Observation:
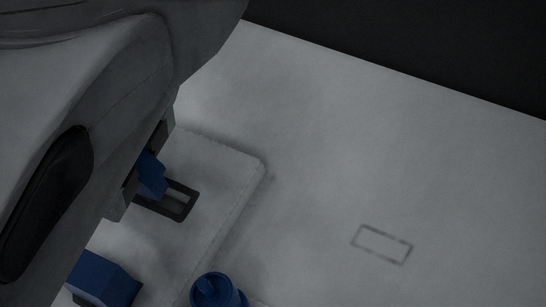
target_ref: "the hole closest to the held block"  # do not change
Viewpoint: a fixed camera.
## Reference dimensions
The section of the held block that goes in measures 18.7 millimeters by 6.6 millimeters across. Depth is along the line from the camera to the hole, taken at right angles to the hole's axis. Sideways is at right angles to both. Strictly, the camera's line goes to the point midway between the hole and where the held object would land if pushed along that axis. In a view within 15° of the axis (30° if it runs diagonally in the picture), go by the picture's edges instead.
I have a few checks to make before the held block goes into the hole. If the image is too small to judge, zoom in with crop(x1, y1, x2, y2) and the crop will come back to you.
crop(80, 120, 240, 280)
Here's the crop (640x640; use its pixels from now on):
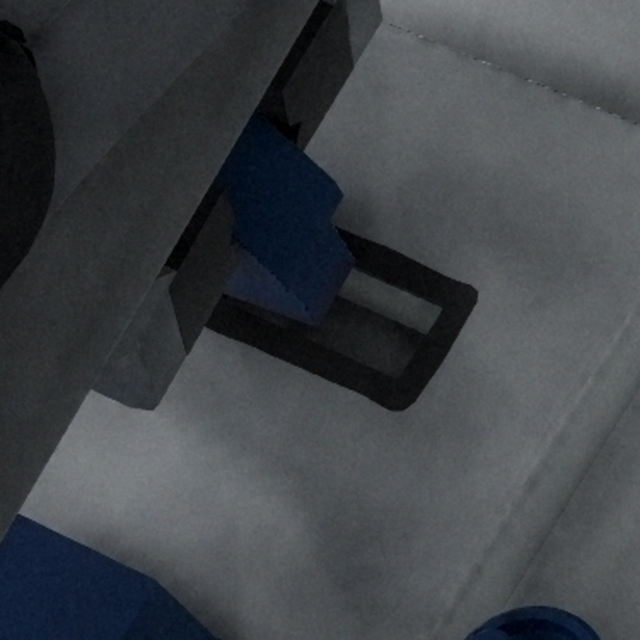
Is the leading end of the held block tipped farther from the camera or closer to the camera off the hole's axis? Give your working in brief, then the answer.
Leading end at [243, 260]
10 mm back along its center line: [204, 203]
If it were straight, that would be at [195, 204]
The difference has a component of 5.6 px closer to the camera
At about 9.72 px/mm, that's 5.6 / 9.72 = 0.6 mm
Its upper end leans asin(0.6 / 10) = 3° that way, so its leading end points farther from the camera
So: farther
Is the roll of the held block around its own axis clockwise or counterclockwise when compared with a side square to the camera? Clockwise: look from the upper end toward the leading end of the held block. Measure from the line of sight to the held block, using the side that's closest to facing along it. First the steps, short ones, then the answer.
Across its leading end, its midline runs from [224, 294] to [262, 227]
Square to the camera, that would run from [210, 283] to [276, 238]
So it's rolled about 31° counterclockwise
So: counterclockwise
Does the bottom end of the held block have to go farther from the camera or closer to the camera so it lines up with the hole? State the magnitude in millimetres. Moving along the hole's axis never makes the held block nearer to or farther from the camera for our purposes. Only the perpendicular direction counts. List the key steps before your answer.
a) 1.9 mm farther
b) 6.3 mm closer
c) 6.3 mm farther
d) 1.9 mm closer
Leading end at [243, 260], hole at [331, 302]
Gap along the axis ≈ 3.8 mm
Pushed straight in, it lands at [261, 281]
Its miss has a component of 60.5 px farther from the camera
Scale that way ≈ 9.66 px/mm
Offset = 60.5 / 9.66 = 6.3 mm
So: b
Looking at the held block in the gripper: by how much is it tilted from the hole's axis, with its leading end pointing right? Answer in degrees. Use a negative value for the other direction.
-4
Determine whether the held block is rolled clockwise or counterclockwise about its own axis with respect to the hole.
counterclockwise
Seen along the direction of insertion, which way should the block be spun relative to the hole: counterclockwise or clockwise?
It should be spun clockwise.
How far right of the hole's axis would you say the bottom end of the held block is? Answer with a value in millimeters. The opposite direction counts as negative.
-3.4
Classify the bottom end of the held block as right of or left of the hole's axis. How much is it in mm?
3.4 mm left
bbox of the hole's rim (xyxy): [218, 225, 446, 381]
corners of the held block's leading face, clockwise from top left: [169, 195], [356, 261], [319, 328], [131, 260]
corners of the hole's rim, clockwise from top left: [266, 225], [446, 305], [398, 381], [218, 299]
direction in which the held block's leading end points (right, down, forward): [0.21, 0.49, 0.85]
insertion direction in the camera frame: [0.29, 0.49, 0.82]
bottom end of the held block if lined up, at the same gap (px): [313, 281]
